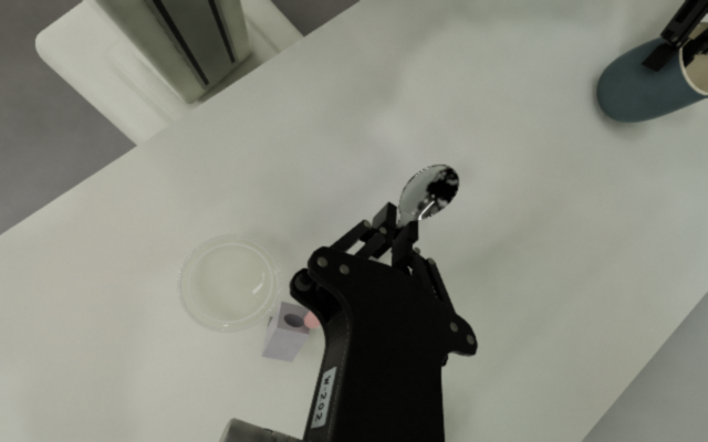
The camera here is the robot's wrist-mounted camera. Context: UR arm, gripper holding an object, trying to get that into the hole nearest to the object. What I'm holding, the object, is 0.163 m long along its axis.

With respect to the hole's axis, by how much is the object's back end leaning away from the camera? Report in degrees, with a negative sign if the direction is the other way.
-3

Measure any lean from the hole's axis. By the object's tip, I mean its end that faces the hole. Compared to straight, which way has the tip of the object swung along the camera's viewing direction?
Away from the camera

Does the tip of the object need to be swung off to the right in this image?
Yes.

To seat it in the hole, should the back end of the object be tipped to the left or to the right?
left

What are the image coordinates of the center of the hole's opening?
(294, 320)

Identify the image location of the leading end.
(308, 325)

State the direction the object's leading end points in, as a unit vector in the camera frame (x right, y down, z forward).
[-0.53, 0.67, 0.52]

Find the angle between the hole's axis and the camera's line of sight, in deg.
39 deg

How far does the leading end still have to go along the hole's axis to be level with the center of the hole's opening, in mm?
1.7 mm

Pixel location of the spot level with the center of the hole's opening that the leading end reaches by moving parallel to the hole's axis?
(308, 326)

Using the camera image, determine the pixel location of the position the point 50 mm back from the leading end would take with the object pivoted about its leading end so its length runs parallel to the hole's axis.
(333, 284)
